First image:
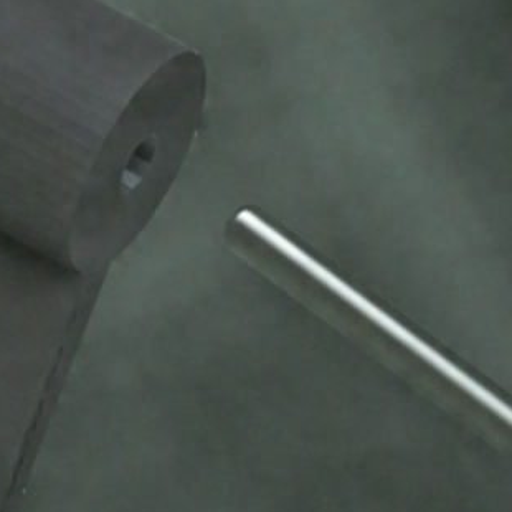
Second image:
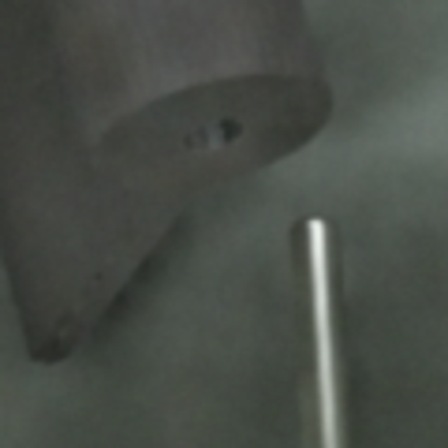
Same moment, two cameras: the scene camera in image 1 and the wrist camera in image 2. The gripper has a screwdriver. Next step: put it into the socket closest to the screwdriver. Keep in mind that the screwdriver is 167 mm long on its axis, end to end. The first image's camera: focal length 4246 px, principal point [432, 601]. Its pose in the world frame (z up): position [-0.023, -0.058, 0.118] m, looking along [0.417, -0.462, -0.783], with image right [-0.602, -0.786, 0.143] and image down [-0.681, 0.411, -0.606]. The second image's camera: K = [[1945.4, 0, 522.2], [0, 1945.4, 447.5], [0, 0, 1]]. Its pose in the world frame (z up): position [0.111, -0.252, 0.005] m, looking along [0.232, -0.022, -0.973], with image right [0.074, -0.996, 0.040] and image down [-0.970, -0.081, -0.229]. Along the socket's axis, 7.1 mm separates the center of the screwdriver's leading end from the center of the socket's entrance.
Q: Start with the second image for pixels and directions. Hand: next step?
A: Tilt the screwdriver's rear end 12 degrees right and 4 degrees farther from the camera, pivoting on its leading end. Shift the screwdriver 6.4 mm left and 8.7 mm closer to the camera. Then slide it straight in.
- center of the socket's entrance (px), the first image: [138, 163]
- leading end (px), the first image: [235, 222]
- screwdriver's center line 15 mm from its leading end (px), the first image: [356, 311]
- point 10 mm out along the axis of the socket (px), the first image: [234, 215]
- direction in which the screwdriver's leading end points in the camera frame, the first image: [-0.74, -0.56, 0.37]
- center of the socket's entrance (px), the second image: [212, 135]
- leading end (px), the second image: [313, 222]
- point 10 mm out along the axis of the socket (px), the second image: [244, 239]
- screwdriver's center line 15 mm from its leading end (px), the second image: [325, 376]
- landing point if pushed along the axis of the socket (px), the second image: [292, 152]
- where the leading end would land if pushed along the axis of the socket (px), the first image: [169, 186]
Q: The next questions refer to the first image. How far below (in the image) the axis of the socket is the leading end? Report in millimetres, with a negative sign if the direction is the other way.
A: 0.5
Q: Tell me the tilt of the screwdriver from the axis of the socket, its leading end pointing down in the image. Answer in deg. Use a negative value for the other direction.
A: -7
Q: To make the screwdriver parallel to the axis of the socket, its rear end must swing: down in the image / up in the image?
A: up
